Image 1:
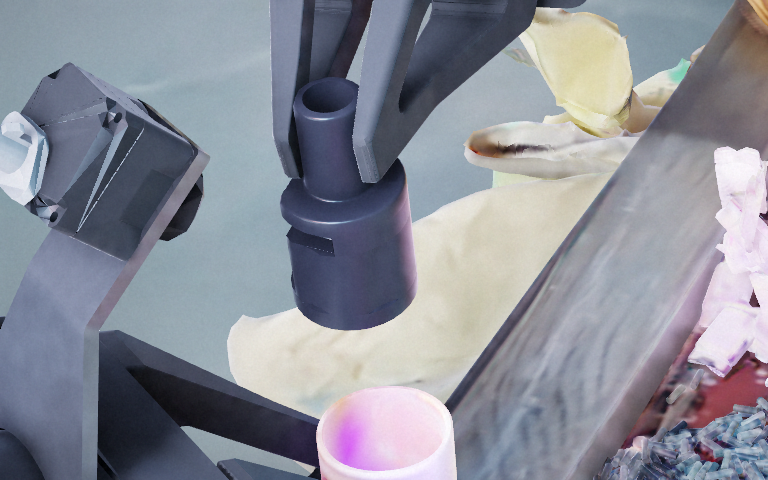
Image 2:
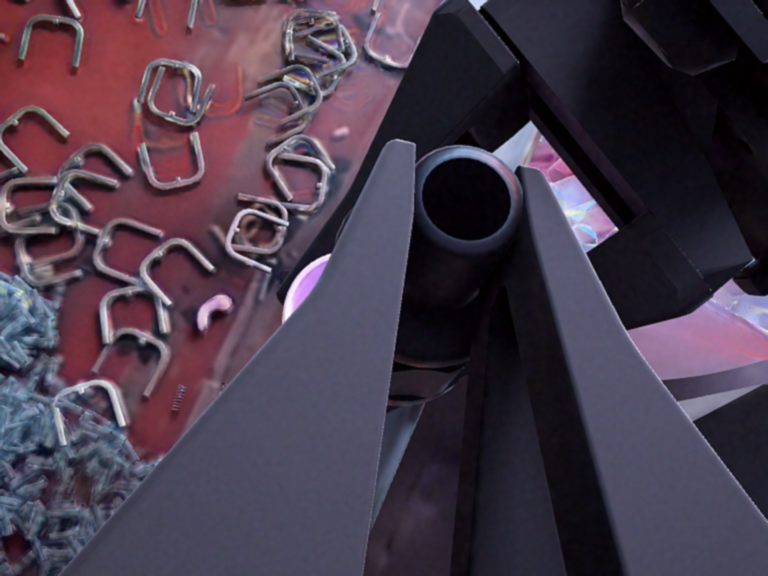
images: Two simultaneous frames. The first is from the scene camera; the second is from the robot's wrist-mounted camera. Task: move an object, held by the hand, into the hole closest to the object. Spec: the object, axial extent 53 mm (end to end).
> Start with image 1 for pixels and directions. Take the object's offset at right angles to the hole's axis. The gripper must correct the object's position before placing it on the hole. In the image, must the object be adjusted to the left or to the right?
To the right
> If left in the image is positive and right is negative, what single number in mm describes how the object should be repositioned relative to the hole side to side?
-2.9 mm
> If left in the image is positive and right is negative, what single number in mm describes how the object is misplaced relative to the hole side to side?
+2.9 mm
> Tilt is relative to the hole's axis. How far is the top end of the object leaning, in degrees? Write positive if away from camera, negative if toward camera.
-6.2°
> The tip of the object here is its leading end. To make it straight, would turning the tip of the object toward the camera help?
Yes
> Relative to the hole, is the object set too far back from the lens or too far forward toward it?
Too far back from the lens, 8.0 mm.
